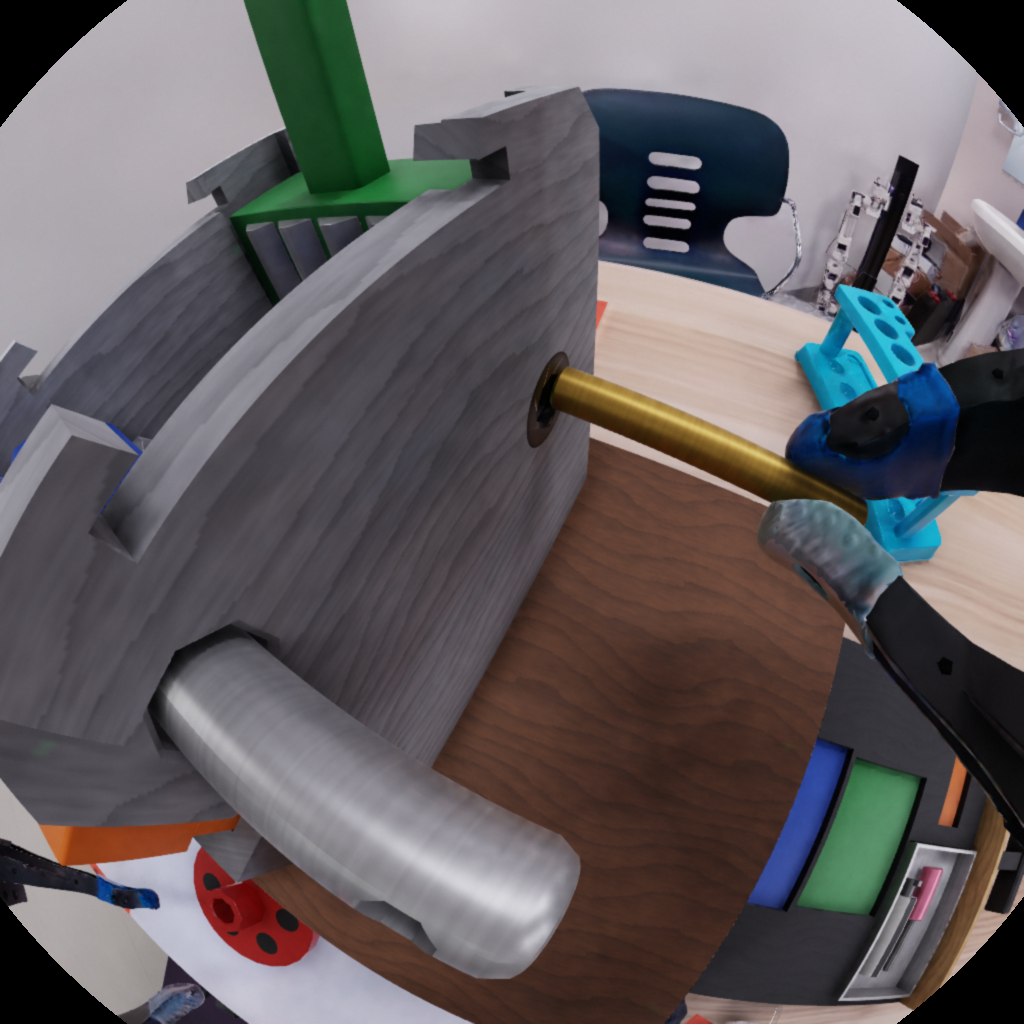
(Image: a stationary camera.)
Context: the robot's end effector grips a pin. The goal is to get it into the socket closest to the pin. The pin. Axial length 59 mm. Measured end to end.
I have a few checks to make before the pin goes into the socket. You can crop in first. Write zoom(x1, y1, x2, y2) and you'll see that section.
zoom(450, 280, 690, 520)
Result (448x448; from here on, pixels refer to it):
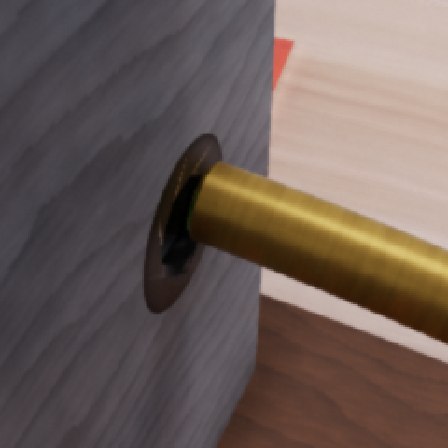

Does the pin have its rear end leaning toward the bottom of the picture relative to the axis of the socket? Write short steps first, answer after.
Leading end at [202, 198]
20 mm back along its center line: [401, 277]
If it were straight, that would be at [403, 270]
The difference has a component of 6.3 px toward the bottom of the picture
At about 10.96 px/mm, that's 6.3 / 10.96 = 0.6 mm
Its rear end leans asin(0.6 / 20) = 2° that way, so its leading end points toward the top of the picture
Answer: yes
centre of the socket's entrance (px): [184, 223]
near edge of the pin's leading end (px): [191, 194]
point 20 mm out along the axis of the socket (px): [384, 296]

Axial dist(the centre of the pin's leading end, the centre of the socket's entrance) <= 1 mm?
yes
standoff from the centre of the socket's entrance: 0.8 mm
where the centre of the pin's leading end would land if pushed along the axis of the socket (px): [194, 196]
